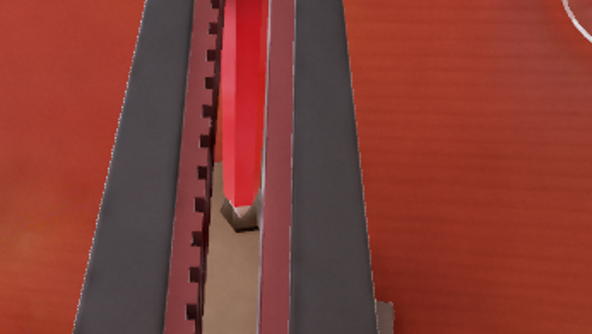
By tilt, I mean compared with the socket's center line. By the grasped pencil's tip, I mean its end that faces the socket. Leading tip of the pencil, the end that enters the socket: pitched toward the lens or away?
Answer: Toward the lens

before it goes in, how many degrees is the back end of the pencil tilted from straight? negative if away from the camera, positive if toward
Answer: -3°

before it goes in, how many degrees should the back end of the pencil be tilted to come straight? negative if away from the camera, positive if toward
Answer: +3°

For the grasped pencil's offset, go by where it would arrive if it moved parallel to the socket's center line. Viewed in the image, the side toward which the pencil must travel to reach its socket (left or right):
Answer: Right

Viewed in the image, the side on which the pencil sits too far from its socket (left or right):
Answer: Left

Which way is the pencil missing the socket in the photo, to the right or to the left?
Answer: It's missing it to the left.

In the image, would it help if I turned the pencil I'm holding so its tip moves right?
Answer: Yes

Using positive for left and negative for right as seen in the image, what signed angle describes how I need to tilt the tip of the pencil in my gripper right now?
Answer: -2°

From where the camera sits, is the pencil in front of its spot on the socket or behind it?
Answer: in front

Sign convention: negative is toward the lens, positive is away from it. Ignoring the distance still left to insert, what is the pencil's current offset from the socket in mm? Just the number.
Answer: -4
